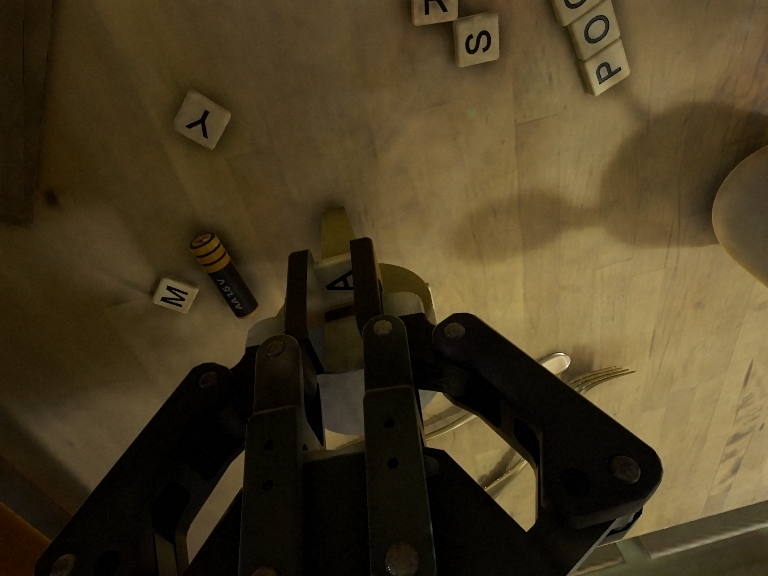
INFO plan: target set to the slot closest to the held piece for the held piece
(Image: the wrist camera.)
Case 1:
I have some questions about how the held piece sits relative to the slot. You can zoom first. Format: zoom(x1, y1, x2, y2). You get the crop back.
zoom(300, 230, 400, 330)
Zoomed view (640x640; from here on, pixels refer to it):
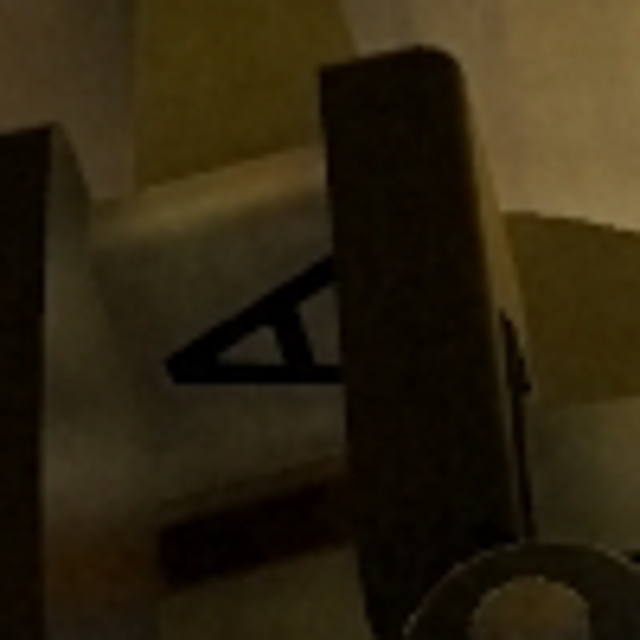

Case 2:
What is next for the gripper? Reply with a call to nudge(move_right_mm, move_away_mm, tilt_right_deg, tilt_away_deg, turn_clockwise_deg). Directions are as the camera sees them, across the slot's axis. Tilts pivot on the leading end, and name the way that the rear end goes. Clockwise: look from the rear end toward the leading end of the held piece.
nudge(0.0, -3.1, -1, 6, 1)

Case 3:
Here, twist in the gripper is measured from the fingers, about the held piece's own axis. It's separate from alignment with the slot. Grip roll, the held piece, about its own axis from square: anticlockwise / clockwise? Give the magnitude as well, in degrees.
Anticlockwise, 6°
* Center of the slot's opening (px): [318, 516]
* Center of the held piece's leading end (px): [293, 445]
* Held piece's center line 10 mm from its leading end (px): [252, 319]
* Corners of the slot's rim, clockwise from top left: [148, 533], [478, 440], [493, 498], [153, 593]
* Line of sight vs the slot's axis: 53°
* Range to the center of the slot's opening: 17.9 cm
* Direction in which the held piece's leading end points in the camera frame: [0.17, 0.72, 0.67]
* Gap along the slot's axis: 3.1 mm
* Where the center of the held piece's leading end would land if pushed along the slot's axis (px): [307, 486]
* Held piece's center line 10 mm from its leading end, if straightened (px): [246, 309]
